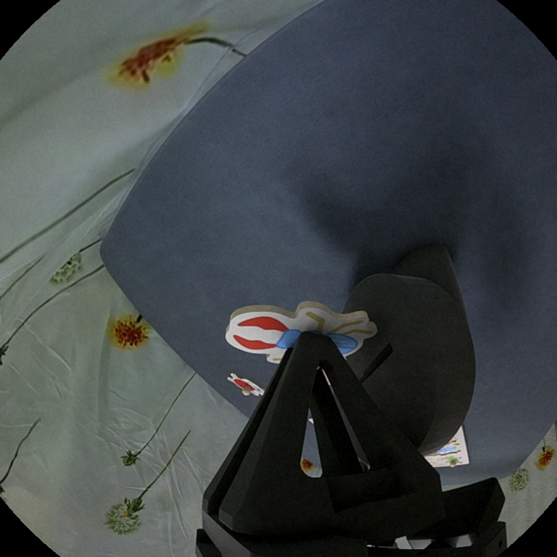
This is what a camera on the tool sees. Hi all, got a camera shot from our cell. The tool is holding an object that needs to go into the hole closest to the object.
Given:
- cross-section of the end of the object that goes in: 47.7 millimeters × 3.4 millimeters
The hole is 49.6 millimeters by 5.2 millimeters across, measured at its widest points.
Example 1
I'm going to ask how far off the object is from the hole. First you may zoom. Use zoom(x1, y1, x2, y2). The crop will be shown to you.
zoom(140, 200, 400, 460)
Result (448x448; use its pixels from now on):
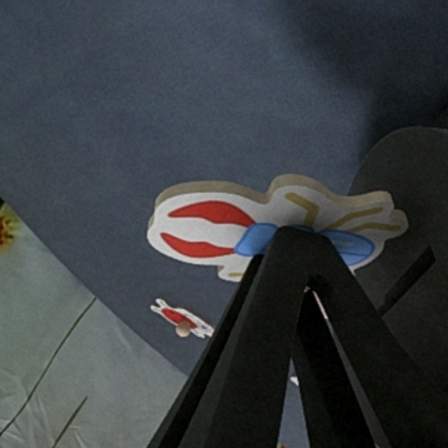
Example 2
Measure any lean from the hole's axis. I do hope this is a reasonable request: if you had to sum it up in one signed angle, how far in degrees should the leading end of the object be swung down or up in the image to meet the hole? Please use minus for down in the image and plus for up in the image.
+5.7°
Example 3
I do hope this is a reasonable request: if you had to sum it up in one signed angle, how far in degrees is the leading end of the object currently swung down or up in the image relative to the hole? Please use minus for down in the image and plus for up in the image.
-5.7°
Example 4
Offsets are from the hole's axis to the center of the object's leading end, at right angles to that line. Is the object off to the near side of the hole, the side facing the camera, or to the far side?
far
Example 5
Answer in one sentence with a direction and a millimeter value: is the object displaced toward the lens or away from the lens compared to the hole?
It is displaced 1.5 mm away from the lens.
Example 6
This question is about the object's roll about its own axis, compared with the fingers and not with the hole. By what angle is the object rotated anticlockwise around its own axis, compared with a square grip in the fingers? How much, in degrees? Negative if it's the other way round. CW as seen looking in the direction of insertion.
-0.3
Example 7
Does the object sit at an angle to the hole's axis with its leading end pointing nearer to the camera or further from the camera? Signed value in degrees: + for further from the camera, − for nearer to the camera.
9.5
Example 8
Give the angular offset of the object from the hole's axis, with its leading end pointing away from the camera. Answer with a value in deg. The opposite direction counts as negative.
9.5
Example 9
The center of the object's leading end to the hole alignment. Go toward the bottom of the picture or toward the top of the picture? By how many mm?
Down, 13.8 mm
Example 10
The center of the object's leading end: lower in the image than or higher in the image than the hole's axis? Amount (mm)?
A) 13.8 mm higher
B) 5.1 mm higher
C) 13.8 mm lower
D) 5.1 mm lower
A
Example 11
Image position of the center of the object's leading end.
(376, 252)
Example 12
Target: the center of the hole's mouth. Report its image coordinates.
(391, 297)
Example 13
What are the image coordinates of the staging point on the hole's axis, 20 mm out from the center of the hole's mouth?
(330, 300)
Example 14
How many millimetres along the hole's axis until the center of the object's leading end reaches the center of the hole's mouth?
4.5 mm
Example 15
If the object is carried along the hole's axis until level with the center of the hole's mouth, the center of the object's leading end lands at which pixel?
(389, 251)
